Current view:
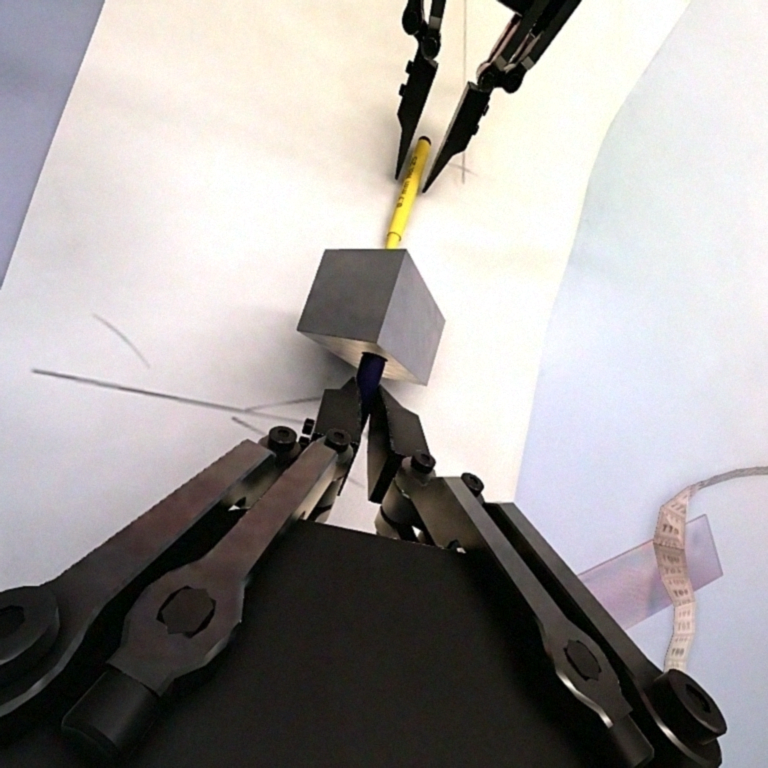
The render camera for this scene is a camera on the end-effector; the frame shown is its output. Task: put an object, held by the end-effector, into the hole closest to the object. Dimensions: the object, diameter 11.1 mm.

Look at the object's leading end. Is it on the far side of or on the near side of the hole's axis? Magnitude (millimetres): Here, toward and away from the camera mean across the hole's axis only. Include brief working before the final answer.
Leading end at (374, 358), hole at (374, 356)
Gap along the axis ≈ 2.4 mm
Pushed straight in, it lands at (375, 353)
Its miss has a component of 3.7 px to the near side
Scale that way ≈ 0.48 px/mm
Offset = 3.7 / 0.48 = 7.7 mm
=> near side, 7.7 mm
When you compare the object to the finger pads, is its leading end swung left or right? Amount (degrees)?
right, 1 degree
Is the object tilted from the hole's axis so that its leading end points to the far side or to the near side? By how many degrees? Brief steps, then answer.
If it were straight, the object would be seen about 78° from end-on
It's seen about 78° from end-on
Its rear end leans 78 - 78 = 0°
=> 0 degrees
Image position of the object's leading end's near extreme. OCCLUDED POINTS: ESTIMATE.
(374, 355)
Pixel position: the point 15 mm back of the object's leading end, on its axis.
(364, 390)
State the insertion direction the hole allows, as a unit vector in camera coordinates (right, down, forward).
[0.29, -0.95, 0.14]
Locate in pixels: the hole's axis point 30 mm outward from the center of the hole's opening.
(355, 418)
